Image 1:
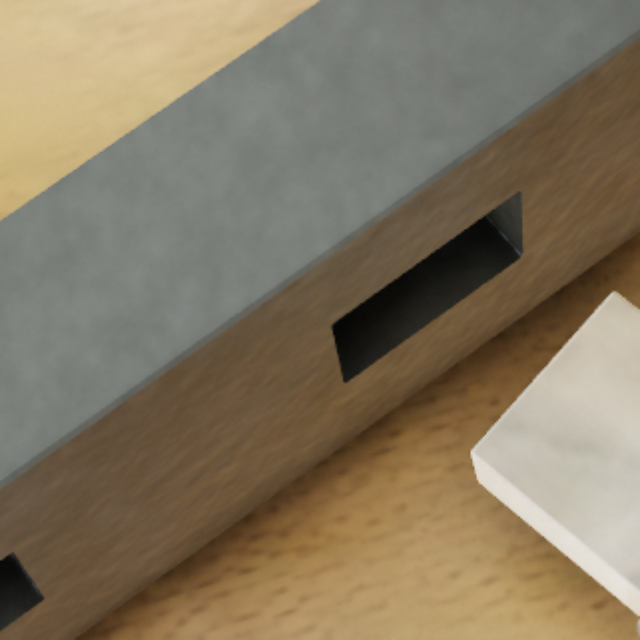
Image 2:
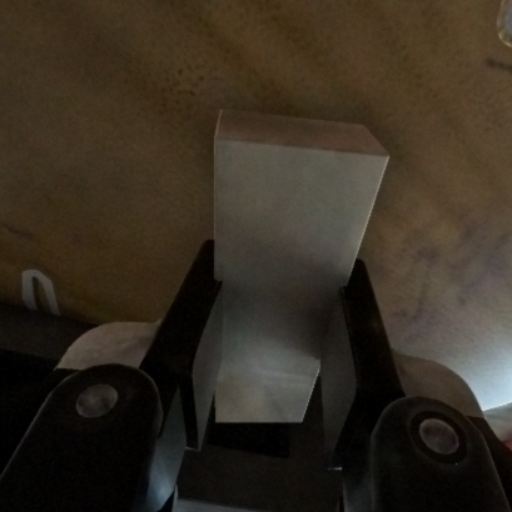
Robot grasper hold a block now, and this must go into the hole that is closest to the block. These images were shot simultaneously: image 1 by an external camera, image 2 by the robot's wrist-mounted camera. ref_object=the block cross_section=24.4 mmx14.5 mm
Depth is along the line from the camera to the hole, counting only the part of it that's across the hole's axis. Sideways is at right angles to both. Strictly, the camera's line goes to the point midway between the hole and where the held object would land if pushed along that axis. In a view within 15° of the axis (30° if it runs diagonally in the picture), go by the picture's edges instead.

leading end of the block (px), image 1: (543, 387)
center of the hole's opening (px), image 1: (430, 289)
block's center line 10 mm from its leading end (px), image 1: (611, 442)
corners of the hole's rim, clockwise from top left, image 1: (331, 325), (521, 189), (523, 256), (344, 384)
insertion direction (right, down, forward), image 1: [-0.58, -0.72, 0.38]
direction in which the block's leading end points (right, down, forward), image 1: [-0.73, -0.62, 0.28]
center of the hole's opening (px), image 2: (251, 425)
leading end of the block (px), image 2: (258, 400)
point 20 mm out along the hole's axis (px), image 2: (268, 398)
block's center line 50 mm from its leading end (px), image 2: (279, 262)
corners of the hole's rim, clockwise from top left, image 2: (216, 394), (290, 409), (288, 459), (206, 444)
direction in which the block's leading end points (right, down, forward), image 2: [-0.11, 0.74, 0.66]
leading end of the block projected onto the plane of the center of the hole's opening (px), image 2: (244, 424)
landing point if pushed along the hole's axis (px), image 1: (447, 277)

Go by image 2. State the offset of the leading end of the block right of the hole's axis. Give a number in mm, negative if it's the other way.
-2

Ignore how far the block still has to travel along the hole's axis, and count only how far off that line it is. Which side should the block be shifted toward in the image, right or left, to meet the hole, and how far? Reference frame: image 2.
Right, 2 mm

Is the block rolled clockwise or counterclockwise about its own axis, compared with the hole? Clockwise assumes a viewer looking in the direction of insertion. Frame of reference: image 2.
counterclockwise

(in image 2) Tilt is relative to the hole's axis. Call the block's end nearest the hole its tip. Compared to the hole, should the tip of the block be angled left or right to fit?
Left.

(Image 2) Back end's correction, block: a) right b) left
a

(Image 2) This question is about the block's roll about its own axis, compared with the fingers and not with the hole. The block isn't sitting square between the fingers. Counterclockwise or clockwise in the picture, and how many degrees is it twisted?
Counterclockwise, 8°

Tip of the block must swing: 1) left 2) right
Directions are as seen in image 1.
2
